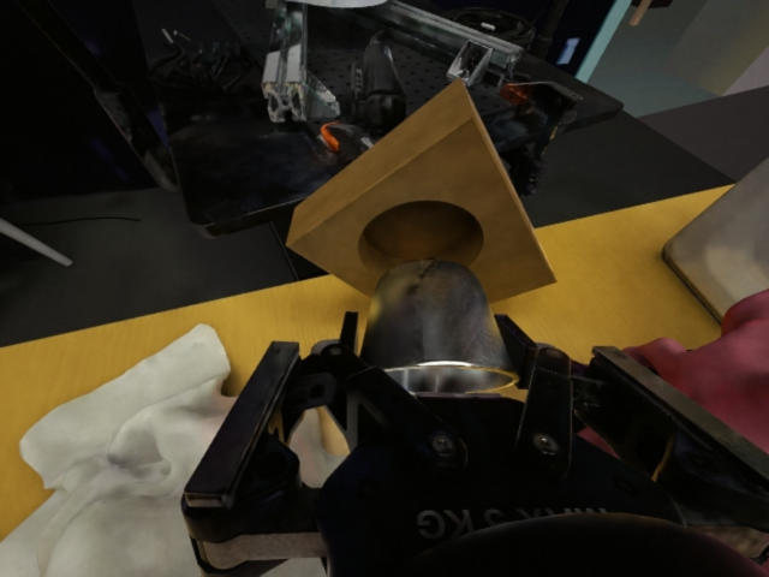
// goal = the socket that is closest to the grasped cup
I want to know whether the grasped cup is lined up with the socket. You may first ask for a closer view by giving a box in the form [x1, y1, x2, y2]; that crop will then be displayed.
[300, 70, 640, 410]
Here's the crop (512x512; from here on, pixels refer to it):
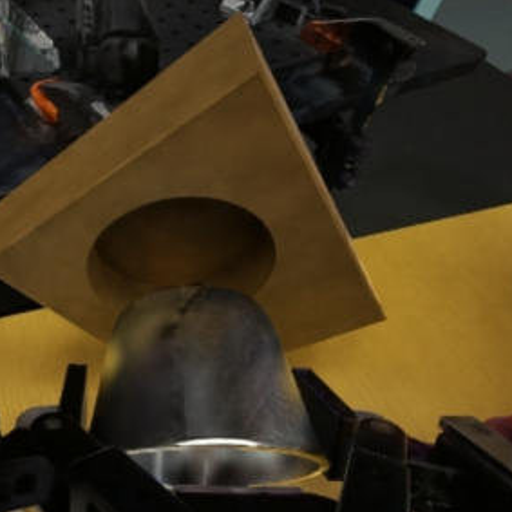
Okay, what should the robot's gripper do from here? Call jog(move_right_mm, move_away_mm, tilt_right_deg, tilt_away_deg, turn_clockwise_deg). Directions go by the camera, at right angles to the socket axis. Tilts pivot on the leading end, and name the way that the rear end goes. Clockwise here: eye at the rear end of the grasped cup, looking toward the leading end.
jog(-1.7, -19.3, 2, -6, 0)
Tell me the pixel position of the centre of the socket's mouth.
(179, 272)
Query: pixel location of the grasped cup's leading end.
(189, 323)
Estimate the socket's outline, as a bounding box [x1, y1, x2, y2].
[86, 196, 275, 324]
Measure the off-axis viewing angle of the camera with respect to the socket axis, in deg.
49
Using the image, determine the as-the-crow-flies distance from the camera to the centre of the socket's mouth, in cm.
15.9 cm
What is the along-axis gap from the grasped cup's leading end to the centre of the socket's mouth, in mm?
10.1
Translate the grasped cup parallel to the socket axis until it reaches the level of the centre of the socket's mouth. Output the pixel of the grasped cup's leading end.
(187, 302)
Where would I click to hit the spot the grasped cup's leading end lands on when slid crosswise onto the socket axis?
(181, 293)
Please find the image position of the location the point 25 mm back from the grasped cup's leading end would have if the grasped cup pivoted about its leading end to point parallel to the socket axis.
(195, 380)
